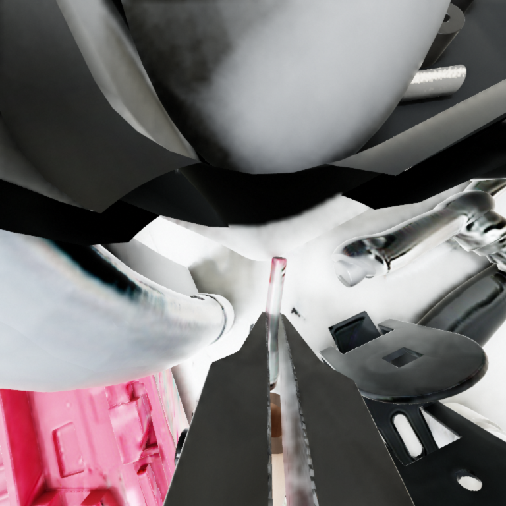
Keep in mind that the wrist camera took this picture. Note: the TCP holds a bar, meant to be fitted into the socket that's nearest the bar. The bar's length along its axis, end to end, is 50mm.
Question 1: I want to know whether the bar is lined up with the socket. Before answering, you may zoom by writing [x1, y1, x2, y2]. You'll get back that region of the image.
[150, 260, 360, 470]
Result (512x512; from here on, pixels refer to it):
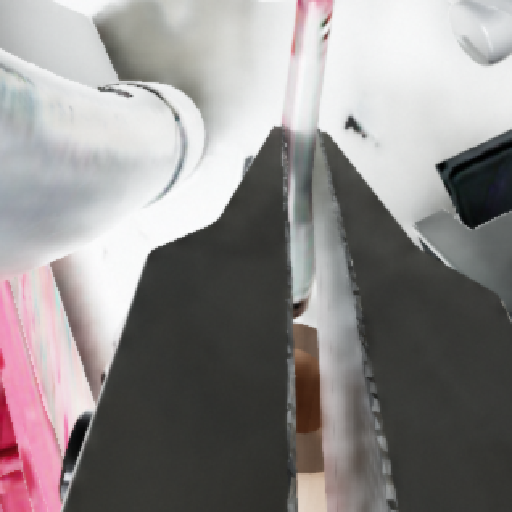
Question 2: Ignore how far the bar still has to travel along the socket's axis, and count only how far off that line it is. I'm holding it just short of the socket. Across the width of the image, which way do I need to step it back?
To the right.
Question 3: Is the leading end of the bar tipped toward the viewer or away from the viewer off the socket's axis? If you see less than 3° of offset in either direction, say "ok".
toward
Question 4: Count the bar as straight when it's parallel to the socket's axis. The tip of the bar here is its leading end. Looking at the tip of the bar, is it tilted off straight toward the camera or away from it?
Toward
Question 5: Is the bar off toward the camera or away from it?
away
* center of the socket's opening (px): (296, 387)
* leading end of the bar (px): (280, 299)
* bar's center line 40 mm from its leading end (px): (312, 59)
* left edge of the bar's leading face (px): (251, 291)
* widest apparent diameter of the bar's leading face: 60 px
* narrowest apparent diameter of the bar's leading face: 45 px
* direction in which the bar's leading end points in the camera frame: [-0.11, 0.99, 0.13]
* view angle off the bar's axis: 50.1°
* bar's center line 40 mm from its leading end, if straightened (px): (310, 77)
